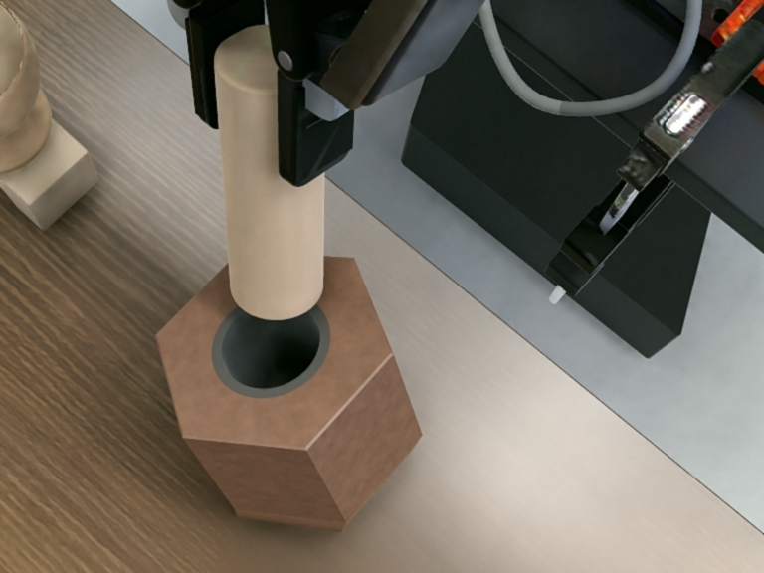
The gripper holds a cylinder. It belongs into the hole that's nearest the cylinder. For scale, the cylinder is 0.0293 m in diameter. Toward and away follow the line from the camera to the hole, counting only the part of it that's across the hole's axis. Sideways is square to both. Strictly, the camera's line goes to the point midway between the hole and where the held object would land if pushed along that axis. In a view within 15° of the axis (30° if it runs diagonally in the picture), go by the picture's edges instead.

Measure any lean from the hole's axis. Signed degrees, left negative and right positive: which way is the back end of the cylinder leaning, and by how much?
+16°

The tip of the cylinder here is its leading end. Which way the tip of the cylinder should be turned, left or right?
It should be turned to the right.

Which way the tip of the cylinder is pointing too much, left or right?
It points too much to the left.

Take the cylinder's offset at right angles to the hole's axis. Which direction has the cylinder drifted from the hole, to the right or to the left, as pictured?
It has drifted to the right.

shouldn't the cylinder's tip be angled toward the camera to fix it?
no

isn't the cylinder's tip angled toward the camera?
yes

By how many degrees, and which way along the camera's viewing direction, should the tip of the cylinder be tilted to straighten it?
2° away from the camera

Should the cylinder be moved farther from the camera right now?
No

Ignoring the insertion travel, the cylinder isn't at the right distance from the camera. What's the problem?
It's too far from the camera.

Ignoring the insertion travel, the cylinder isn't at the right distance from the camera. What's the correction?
Bring it closer to the camera.
